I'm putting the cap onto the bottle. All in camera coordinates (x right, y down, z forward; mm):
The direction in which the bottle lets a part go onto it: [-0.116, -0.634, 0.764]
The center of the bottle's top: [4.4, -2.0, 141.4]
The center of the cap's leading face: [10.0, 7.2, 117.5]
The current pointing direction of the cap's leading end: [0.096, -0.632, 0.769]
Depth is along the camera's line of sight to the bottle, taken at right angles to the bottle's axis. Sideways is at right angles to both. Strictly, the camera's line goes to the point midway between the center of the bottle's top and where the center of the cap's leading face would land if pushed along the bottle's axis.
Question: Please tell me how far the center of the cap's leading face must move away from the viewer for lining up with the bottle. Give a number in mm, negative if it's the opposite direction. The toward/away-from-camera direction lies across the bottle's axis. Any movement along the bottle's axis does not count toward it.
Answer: 7.5
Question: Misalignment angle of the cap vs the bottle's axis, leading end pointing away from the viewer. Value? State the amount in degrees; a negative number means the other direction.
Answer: 3
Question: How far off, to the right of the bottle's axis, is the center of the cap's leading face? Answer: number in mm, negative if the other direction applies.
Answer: 4.5
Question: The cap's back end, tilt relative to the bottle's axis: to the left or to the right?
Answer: Left
